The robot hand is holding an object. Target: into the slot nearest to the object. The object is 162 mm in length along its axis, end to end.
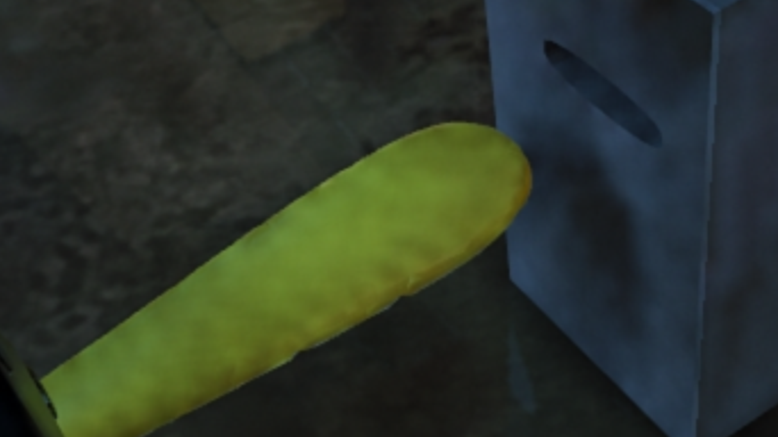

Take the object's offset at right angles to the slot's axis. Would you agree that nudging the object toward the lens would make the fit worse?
No
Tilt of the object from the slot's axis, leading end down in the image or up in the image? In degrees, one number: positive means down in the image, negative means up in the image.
-4
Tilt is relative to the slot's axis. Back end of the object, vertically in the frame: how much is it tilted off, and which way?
4°, down
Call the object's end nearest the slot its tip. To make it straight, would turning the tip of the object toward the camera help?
No
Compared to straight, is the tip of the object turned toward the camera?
Yes
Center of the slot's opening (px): (600, 92)
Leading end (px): (515, 144)
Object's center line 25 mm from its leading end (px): (352, 249)
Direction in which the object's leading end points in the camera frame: [0.83, -0.53, 0.19]
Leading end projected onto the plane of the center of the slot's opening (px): (573, 112)
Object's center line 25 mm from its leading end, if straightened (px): (350, 235)
